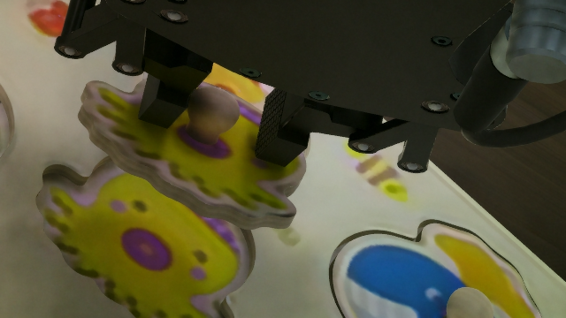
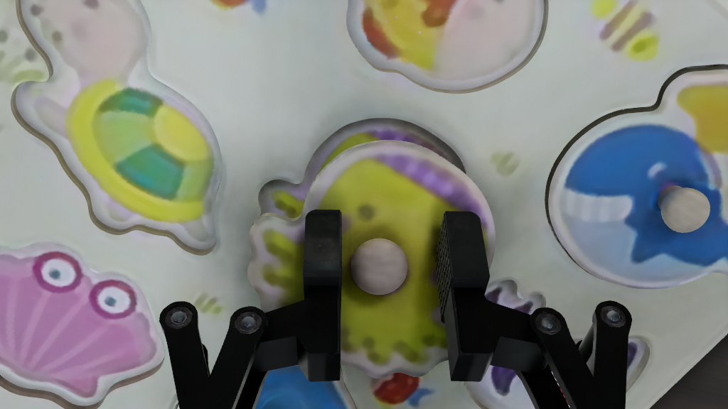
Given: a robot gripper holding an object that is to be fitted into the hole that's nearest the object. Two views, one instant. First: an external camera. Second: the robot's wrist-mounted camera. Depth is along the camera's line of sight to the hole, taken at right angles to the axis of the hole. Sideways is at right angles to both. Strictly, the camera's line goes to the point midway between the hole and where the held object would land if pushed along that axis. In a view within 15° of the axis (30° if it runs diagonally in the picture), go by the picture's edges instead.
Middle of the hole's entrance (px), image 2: [368, 223]
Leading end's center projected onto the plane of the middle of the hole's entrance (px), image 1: [146, 225]
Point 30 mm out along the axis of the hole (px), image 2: [381, 278]
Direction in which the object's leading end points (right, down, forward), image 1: [-0.40, 0.79, 0.46]
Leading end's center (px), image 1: [195, 152]
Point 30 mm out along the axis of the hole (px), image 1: [202, 161]
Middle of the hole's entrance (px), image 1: [151, 237]
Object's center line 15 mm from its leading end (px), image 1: [219, 102]
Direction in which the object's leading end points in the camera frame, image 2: [-0.05, -0.20, 0.98]

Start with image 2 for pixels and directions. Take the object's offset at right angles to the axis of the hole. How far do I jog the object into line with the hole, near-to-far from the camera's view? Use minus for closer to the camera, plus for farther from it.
+3.4 mm

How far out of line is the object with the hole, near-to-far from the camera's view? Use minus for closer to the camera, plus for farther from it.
-3.4 mm
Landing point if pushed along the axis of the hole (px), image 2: [363, 213]
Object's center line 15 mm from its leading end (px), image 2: [379, 284]

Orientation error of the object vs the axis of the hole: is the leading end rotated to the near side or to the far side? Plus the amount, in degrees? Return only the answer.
Far side, 14 deg

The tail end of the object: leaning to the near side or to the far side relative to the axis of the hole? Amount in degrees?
Near side, 14 deg
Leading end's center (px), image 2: [374, 264]

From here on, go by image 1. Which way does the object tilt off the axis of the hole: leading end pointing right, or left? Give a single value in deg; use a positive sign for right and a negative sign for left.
7

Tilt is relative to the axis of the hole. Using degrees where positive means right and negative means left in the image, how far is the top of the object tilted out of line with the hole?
-7°
